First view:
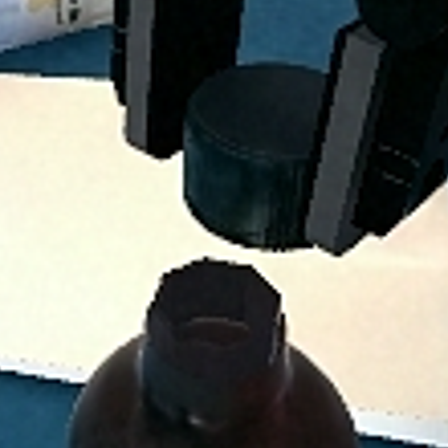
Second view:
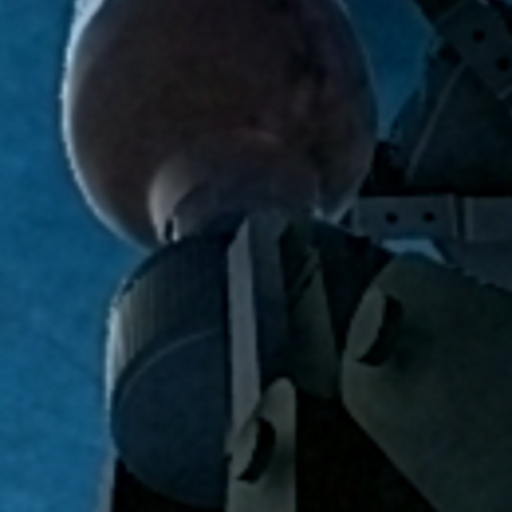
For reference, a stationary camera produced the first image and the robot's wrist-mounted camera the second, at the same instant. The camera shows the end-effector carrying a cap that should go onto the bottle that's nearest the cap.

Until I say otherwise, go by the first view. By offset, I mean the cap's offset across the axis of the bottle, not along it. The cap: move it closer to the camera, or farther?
Closer

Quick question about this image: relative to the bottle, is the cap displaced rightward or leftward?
It's displaced rightward.

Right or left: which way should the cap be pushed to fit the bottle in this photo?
It should be pushed to the left.
